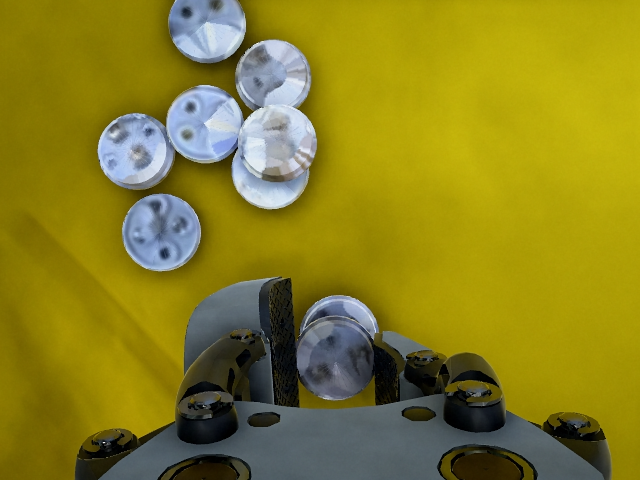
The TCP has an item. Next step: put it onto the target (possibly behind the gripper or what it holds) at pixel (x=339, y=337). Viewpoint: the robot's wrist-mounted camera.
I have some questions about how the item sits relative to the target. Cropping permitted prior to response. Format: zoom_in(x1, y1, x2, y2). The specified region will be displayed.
zoom_in(270, 240, 460, 430)
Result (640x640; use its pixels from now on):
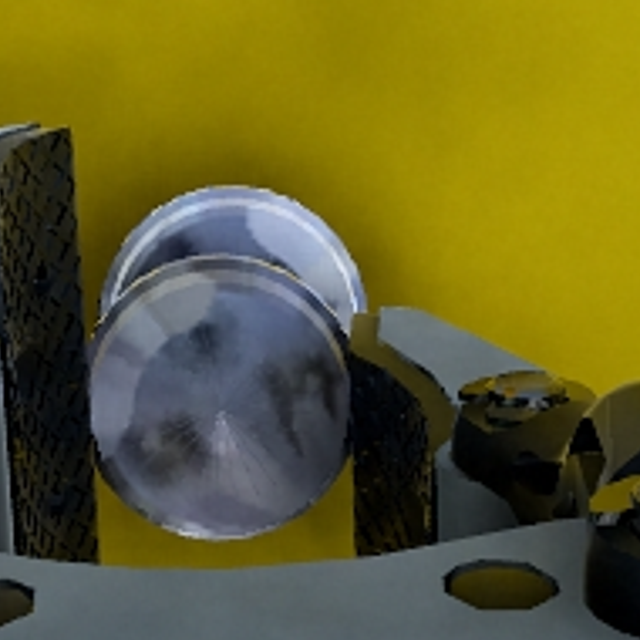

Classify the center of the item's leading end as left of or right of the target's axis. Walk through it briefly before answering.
Leading end at [219, 391], target at [234, 327]
Gap along the axis ≈ 3.7 mm
Pushed straight on, it lands at [218, 384]
Its miss has a component of 15.4 px left
Scale that way ≈ 10.56 px/mm
Offset = 15.4 / 10.56 = 1.5 mm
So: left

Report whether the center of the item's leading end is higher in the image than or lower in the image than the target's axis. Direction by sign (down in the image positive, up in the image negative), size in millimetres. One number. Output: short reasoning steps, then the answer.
Leading end at [219, 391], target at [234, 327]
Gap along the axis ≈ 3.7 mm
Pushed straight on, it lands at [218, 384]
Its miss has a component of 57.5 px down in the image
Scale that way ≈ 10.6 px/mm
Offset = 57.5 / 10.6 = 5.4 mm
So: +5.4

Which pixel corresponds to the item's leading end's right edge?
[359, 392]

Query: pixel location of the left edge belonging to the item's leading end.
[79, 391]

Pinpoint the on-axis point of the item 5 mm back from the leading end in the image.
[219, 405]

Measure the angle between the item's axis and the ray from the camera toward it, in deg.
14 degrees

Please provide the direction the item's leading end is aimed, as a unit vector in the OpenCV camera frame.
[0.01, -0.04, 1.00]

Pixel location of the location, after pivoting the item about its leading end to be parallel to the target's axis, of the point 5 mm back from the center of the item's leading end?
[219, 401]

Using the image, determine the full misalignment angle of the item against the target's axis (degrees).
4 degrees
